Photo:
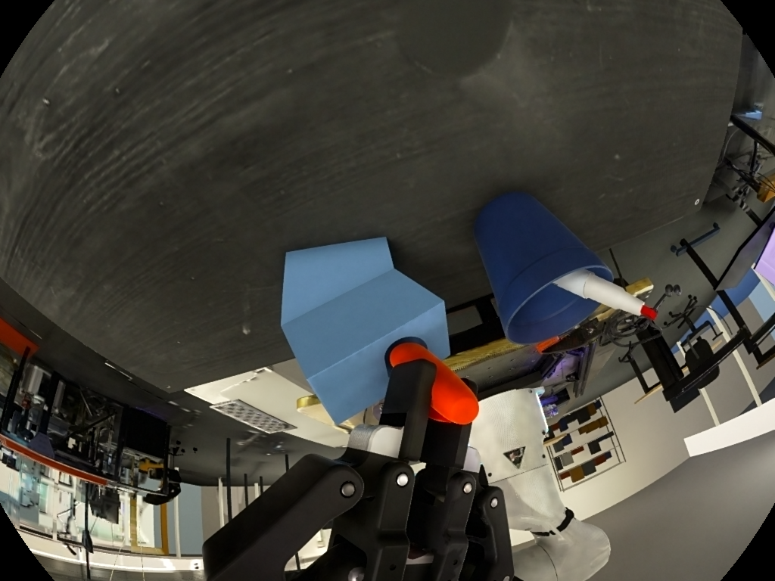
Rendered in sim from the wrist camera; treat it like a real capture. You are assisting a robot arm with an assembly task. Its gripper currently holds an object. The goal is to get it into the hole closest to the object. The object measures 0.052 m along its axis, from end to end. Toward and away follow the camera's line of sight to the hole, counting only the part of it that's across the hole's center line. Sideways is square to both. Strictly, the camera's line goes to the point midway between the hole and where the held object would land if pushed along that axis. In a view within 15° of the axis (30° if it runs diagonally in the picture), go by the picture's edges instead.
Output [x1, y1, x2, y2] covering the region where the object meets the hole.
[340, 330, 530, 520]
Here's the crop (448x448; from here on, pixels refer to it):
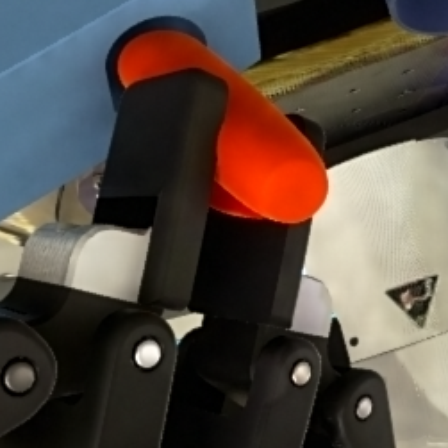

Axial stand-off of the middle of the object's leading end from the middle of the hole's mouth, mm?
3.9 mm

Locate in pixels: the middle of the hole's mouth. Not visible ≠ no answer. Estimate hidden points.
(156, 61)

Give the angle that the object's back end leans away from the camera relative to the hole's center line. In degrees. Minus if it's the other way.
-19

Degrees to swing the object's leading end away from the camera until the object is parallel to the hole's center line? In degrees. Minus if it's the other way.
-19

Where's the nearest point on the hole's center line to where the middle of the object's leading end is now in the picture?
(166, 72)

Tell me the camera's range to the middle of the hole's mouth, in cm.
15.3 cm

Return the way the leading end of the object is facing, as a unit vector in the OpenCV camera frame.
[-0.32, -0.17, 0.93]

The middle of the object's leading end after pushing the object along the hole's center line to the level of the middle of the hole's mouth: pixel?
(154, 61)

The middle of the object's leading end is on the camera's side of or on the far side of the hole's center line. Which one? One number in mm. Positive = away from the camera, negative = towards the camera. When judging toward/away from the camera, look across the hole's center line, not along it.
-0.3

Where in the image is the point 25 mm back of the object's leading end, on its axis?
(219, 124)

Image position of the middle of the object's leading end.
(165, 72)

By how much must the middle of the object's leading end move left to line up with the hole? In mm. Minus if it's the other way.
-0.2

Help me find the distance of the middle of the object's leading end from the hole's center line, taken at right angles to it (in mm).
0.4
